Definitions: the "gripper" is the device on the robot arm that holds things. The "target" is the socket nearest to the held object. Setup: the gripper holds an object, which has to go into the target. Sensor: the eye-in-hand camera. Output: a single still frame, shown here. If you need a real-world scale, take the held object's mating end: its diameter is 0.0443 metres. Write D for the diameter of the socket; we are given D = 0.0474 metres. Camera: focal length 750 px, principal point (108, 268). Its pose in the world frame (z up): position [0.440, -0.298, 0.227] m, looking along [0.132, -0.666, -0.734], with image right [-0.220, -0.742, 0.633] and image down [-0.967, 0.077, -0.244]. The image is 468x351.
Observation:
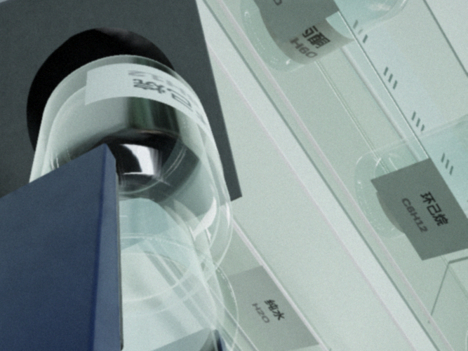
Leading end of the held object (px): (123, 133)
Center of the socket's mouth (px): (107, 116)
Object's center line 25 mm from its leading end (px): (125, 172)
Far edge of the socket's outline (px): (178, 140)
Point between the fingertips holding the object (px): (107, 282)
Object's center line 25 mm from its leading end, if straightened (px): (163, 147)
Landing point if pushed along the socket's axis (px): (107, 128)
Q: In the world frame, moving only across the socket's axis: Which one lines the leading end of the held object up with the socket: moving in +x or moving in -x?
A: +x
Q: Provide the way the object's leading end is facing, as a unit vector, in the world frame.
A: [0.62, -0.61, -0.49]
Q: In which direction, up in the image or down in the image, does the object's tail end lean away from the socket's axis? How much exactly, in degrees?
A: 19.6° down
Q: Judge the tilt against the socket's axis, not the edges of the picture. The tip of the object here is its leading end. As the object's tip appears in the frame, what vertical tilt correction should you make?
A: Tip tilted down
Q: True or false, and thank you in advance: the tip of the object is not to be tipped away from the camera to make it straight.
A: True
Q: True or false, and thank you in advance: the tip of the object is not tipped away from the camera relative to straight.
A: False
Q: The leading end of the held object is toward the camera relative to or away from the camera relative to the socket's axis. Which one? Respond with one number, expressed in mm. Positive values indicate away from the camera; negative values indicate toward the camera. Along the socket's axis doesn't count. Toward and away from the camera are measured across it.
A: 1
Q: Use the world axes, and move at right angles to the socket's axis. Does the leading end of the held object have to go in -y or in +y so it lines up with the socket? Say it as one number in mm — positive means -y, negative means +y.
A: 0
